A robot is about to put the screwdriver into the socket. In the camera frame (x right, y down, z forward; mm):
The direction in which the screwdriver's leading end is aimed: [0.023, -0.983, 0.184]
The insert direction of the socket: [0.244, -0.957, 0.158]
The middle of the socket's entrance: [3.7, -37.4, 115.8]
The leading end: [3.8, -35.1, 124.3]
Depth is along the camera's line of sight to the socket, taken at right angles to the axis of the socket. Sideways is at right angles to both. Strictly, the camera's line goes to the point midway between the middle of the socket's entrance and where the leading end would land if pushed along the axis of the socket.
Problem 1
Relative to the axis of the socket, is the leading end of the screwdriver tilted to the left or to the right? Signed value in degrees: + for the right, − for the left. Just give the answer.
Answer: -13
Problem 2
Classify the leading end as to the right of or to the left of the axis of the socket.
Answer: right
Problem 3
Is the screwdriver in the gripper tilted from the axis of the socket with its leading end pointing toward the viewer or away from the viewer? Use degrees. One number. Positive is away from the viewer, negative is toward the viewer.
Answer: 2
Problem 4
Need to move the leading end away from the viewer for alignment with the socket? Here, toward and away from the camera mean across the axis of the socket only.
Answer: no
